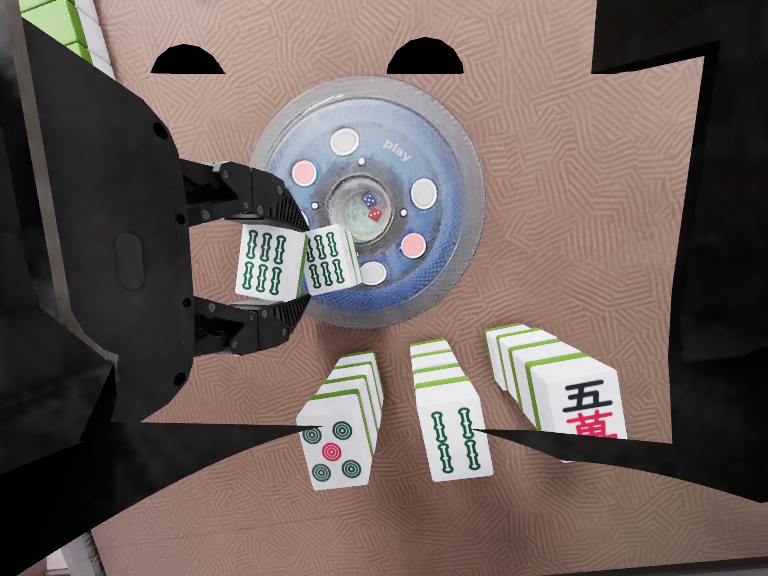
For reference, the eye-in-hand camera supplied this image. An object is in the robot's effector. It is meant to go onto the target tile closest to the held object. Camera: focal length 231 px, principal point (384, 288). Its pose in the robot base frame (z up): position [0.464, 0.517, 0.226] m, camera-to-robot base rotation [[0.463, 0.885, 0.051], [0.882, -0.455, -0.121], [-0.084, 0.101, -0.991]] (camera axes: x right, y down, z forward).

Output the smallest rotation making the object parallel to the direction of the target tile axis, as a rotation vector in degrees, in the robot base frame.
[1, -1, 0]

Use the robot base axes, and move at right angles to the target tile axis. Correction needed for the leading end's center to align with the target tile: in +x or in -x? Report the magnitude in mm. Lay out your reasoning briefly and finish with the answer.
Move down in the image ≈ -2.7 mm, along [0.87, -0.49, 0.00]
Move away from the camera ≈ -31.4 mm, along [-0.49, -0.87, 0.00]
x: -2.7 × 0.87 + -31.4 × -0.49 = 13.0 mm
So: 13.0 mm +x

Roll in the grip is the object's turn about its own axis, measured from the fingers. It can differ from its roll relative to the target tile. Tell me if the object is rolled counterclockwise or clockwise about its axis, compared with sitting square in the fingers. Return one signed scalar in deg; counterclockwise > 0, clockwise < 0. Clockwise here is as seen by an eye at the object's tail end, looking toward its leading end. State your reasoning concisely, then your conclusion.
Across its leading end, its midline runs from (277, 294) to (286, 230)
Square in the fingers, that would run from (283, 295) to (281, 230)
So it's rolled about 10° clockwise
So: -10

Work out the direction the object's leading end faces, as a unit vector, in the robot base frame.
[-0.01, -0.02, -1.00]

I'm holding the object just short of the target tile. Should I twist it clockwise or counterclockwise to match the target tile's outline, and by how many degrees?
Counterclockwise, 23 degrees.

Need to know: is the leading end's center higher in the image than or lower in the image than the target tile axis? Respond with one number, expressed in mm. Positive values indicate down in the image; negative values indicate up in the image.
2.7

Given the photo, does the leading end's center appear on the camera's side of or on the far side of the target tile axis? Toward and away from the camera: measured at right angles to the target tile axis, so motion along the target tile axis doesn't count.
far side

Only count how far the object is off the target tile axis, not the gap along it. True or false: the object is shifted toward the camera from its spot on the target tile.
False

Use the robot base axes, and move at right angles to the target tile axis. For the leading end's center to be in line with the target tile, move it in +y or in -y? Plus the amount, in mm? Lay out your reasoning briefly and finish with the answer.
Move down in the image ≈ -2.7 mm, along [0.87, -0.49, 0.00]
Move away from the camera ≈ -31.4 mm, along [-0.49, -0.87, 0.00]
y: -2.7 × -0.49 + -31.4 × -0.87 = 28.6 mm
So: 28.6 mm +y

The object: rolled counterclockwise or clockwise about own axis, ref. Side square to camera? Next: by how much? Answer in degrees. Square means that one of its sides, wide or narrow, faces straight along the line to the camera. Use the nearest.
10° clockwise

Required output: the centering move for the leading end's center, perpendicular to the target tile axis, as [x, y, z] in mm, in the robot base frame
[12.9, 28.8, 0.0]
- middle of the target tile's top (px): (323, 260)
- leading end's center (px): (282, 263)
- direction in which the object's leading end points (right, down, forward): [0.06, -0.10, 0.99]
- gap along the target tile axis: 3.0 mm
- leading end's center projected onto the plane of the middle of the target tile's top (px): (284, 263)
